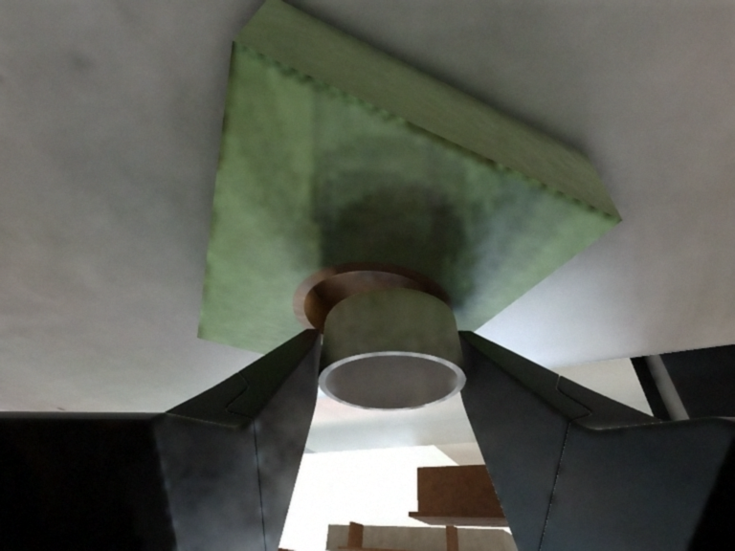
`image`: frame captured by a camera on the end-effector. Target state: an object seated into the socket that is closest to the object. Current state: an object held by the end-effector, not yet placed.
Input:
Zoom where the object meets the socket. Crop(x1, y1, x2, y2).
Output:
crop(310, 150, 580, 420)
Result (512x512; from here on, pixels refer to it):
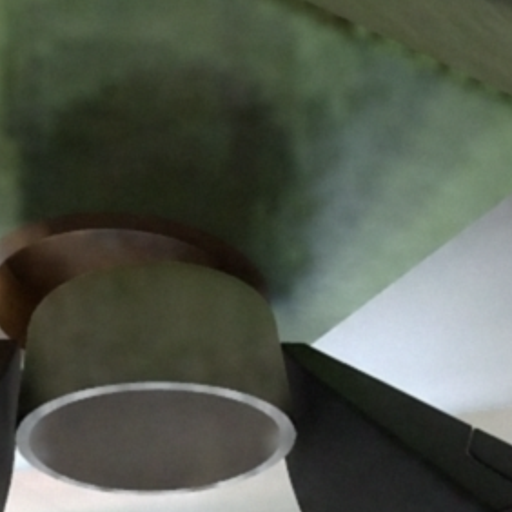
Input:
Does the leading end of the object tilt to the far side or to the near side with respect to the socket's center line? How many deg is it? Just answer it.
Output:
Near side, 1.1°
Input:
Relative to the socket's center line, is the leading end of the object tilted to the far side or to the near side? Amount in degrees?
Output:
Near side, 1.1°
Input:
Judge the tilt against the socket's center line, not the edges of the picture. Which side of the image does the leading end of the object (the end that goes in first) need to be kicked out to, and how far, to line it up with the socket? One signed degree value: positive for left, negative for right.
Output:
-3.3°
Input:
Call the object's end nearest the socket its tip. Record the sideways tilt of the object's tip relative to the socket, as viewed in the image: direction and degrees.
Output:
Left, 3.3°
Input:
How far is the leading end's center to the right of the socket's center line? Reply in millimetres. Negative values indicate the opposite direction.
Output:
5.4
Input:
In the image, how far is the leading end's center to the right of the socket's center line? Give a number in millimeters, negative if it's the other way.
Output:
5.4
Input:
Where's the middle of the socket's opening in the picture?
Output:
(117, 314)
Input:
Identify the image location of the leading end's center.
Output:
(151, 327)
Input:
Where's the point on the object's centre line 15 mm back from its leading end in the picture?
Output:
(153, 417)
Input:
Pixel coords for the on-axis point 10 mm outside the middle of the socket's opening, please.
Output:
(113, 370)
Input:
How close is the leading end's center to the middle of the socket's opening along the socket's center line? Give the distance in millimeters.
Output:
2.0 mm
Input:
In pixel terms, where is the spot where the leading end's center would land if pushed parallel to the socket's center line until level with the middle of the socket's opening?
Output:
(151, 316)
